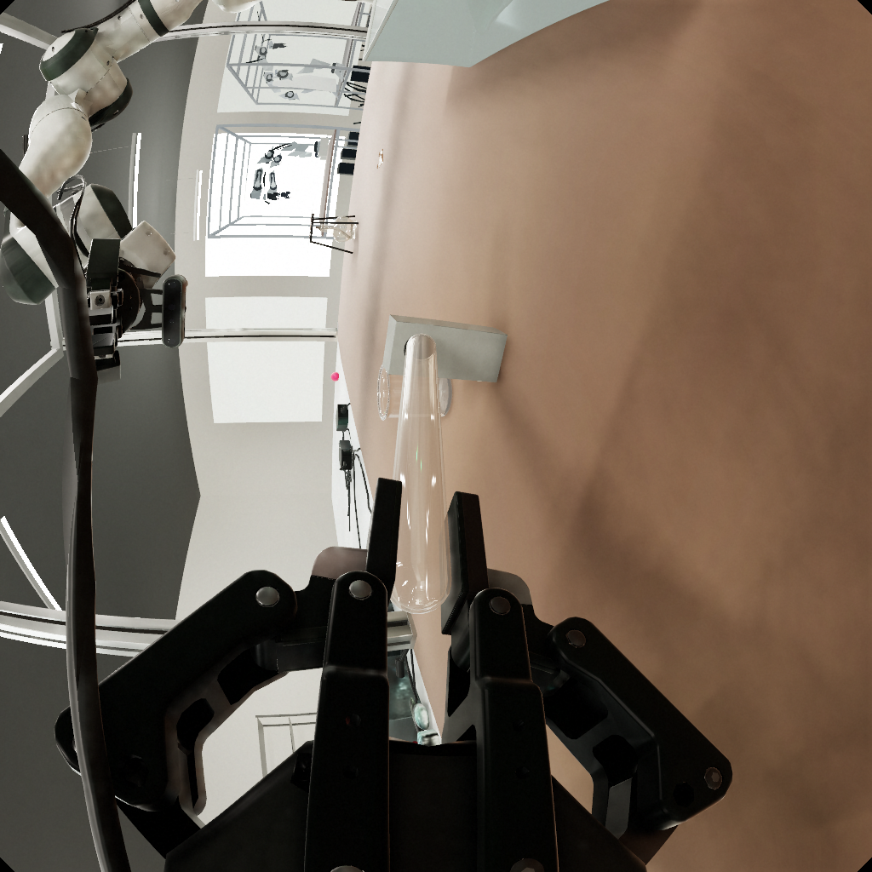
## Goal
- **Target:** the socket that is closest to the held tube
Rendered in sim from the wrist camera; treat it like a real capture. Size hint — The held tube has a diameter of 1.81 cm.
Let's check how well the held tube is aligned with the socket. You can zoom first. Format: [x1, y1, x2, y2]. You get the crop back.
[360, 280, 470, 390]
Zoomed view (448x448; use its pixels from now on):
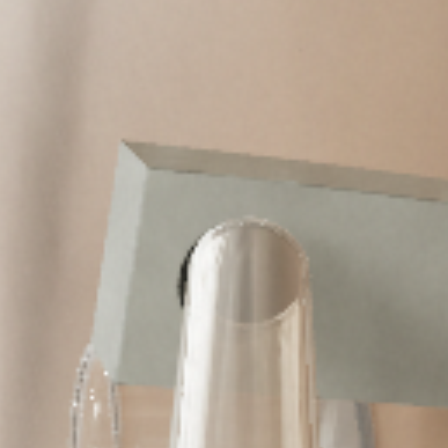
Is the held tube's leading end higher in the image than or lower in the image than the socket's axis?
higher
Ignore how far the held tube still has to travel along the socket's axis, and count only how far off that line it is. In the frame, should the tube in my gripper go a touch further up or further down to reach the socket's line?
down
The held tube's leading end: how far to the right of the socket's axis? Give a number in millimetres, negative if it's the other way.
1
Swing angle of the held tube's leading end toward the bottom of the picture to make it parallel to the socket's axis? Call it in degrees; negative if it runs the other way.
4
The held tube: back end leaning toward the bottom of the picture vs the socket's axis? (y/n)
yes
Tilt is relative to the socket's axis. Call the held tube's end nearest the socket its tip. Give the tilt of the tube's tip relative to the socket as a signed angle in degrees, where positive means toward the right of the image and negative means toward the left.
+15°
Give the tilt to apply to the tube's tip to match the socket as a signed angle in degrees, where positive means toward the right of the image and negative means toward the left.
-15°
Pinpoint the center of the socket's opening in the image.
(240, 282)
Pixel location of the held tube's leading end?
(248, 274)
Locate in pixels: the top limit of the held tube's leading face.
(247, 216)
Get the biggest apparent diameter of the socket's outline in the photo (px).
127 px
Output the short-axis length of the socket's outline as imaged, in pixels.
117 px
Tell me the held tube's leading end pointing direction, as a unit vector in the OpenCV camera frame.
[-0.02, -0.54, 0.84]
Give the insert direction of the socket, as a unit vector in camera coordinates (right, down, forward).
[-0.29, -0.45, 0.84]
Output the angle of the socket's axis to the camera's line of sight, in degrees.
22°
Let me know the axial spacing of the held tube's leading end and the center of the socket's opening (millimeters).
3 mm
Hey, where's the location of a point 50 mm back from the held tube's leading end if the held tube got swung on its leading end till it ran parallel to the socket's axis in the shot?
(353, 382)
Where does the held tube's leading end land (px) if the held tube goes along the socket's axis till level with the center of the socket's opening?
(244, 269)
